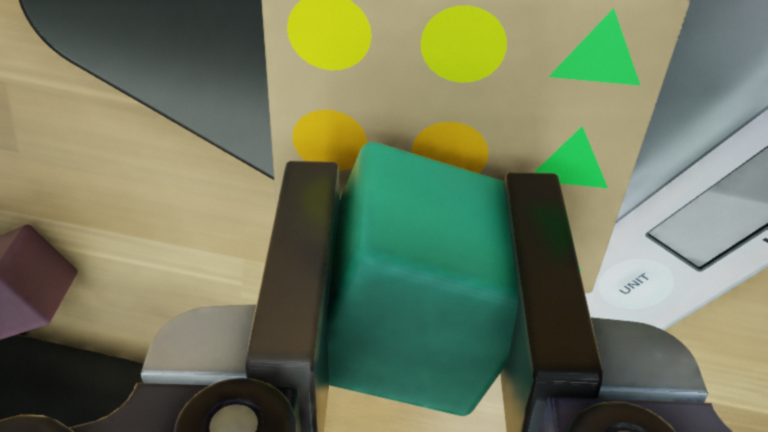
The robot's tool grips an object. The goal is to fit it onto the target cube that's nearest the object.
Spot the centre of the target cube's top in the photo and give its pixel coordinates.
(449,153)

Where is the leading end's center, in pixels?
(416,221)

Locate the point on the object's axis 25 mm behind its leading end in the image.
(419,344)

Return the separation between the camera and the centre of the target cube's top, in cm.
11.6 cm

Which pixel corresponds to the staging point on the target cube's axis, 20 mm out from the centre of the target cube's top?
(443,244)

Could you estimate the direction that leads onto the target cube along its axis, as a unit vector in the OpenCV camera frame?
[0.11, -0.66, 0.74]

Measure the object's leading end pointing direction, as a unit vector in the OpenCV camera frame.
[0.02, -0.64, 0.77]

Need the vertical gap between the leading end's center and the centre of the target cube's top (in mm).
5 mm

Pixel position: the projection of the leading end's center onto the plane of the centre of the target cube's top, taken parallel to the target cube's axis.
(418,199)

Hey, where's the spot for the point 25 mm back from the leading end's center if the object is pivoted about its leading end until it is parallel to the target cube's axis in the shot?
(402,348)

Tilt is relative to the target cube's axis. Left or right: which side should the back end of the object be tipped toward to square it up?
Left

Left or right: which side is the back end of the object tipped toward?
Right

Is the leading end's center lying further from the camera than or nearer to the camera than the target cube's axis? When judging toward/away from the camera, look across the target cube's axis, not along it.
Further

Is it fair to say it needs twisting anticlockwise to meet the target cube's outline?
Yes

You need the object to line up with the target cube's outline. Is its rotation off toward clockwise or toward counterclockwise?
It's off toward clockwise.

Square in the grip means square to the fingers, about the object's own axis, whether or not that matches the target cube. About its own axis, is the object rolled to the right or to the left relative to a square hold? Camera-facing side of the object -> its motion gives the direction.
Right

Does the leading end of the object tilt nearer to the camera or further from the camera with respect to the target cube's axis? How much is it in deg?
Further, 2°

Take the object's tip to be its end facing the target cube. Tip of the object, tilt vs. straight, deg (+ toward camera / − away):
-2°
